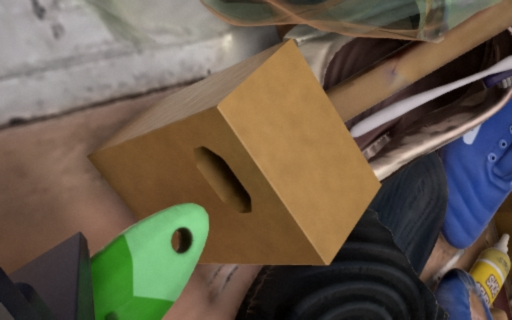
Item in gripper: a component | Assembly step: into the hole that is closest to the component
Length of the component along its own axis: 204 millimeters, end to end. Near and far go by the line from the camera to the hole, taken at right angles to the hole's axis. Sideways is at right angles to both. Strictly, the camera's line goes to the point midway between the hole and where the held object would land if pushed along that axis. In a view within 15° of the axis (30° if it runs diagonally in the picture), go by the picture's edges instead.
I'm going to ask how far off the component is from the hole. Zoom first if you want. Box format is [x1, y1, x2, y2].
[70, 40, 350, 320]
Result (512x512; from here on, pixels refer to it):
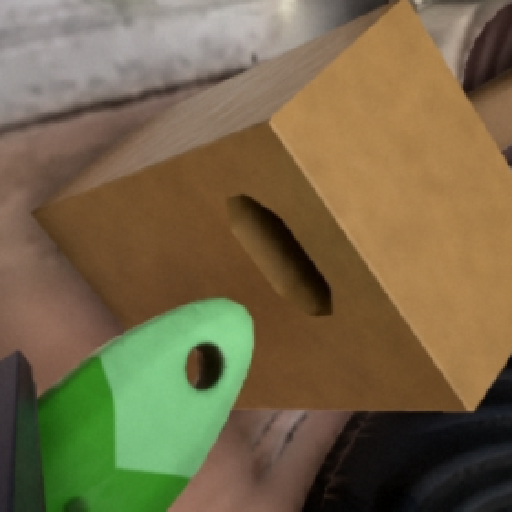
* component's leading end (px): (241, 312)
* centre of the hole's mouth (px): (279, 257)
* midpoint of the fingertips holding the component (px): (16, 499)
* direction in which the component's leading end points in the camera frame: [0.52, -0.55, 0.65]
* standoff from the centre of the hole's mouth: 14.1 mm
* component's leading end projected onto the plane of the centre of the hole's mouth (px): (287, 263)
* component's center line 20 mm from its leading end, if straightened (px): (169, 389)
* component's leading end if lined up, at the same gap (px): (233, 306)
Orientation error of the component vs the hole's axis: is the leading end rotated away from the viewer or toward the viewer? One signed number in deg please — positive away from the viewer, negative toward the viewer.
+6
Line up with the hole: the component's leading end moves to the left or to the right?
left
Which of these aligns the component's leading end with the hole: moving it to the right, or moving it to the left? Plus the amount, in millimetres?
1.8 mm left
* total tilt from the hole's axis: 6 deg
